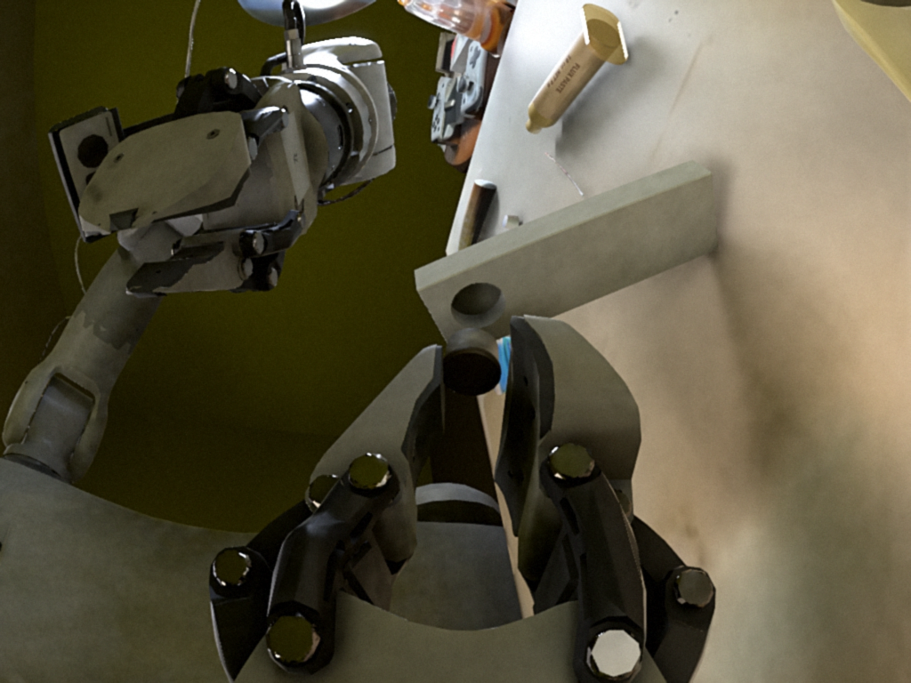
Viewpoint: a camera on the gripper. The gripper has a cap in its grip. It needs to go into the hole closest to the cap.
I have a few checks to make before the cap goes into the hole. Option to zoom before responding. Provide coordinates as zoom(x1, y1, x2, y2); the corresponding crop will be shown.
zoom(410, 270, 550, 410)
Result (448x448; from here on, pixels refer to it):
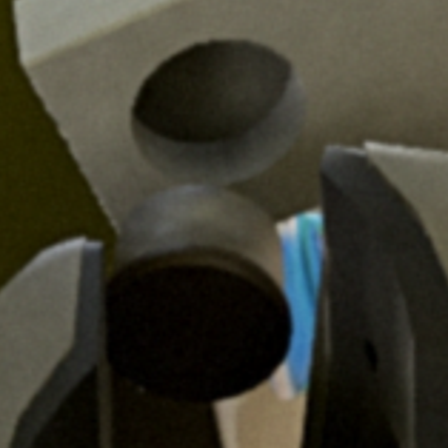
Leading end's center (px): (199, 253)
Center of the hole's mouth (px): (219, 114)
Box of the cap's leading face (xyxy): [116, 185, 283, 316]
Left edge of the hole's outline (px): (132, 138)
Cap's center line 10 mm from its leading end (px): (193, 328)
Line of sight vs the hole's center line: 37°
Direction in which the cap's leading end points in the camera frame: [0.07, -0.61, 0.79]
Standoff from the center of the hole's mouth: 8.4 mm
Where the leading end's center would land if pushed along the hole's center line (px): (184, 194)
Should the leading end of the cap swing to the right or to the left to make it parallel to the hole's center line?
Left
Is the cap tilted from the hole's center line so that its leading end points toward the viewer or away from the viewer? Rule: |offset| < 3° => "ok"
Away
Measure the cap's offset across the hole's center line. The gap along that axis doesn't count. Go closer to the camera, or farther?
Closer.
